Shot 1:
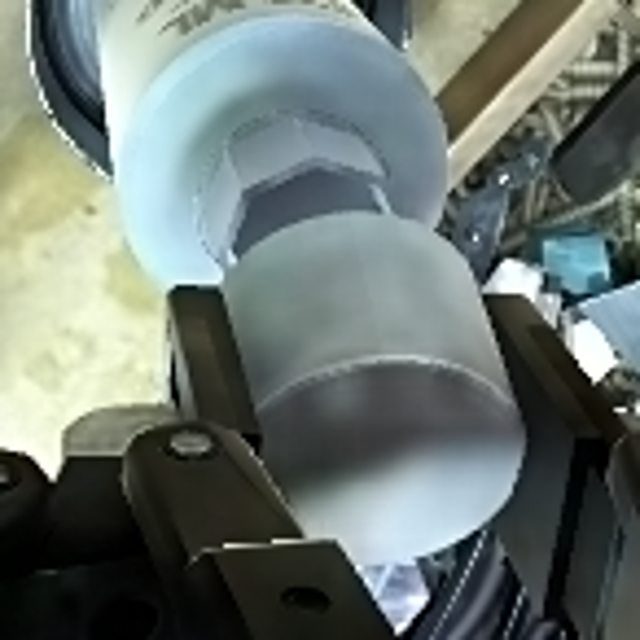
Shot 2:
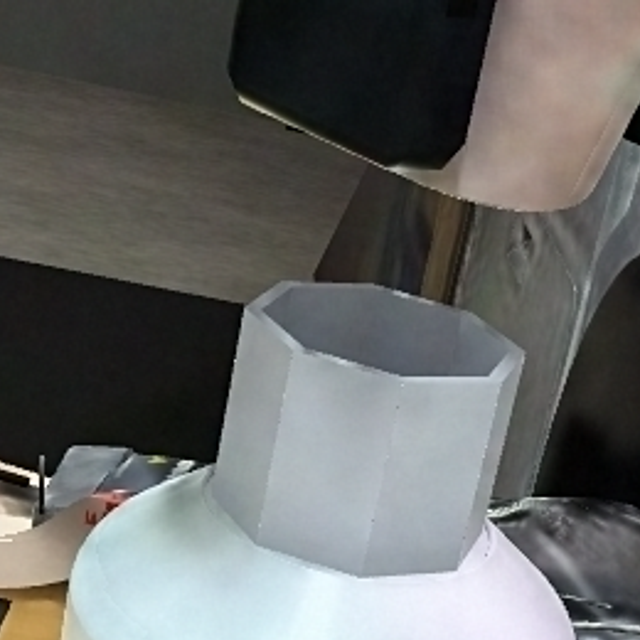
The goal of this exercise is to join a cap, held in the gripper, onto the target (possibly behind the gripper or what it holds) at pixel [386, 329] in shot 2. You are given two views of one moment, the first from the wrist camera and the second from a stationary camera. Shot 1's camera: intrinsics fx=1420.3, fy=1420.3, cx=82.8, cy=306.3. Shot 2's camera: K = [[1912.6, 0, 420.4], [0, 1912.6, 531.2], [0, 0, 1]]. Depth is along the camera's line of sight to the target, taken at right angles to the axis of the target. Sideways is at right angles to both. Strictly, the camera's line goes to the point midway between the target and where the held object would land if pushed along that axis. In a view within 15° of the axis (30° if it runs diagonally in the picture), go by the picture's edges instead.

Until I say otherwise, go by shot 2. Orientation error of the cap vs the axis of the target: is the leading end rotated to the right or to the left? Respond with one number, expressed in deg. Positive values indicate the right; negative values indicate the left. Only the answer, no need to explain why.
-12
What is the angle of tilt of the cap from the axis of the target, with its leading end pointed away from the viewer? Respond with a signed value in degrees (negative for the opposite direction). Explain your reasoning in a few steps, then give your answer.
If it were straight, the cap would be seen about 78° from end-on
It's seen about 67° from end-on
Its back end leans 78 - 67 = 11° toward the viewer, so its leading end points away from the viewer
Answer: +11
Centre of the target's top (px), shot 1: (315, 252)
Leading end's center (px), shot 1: (341, 318)
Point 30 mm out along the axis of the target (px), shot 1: (359, 346)
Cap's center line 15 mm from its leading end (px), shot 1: (360, 404)
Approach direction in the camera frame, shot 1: [-0.02, -0.40, 0.92]
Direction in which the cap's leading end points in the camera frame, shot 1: [0.00, -0.64, 0.77]
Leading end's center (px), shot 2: (432, 106)
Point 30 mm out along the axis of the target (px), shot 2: (454, 10)
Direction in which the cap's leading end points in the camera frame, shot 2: [-0.39, 0.73, 0.56]
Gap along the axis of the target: 21.4 mm
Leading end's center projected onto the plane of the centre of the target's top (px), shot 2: (385, 330)
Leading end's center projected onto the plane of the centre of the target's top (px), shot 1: (312, 253)
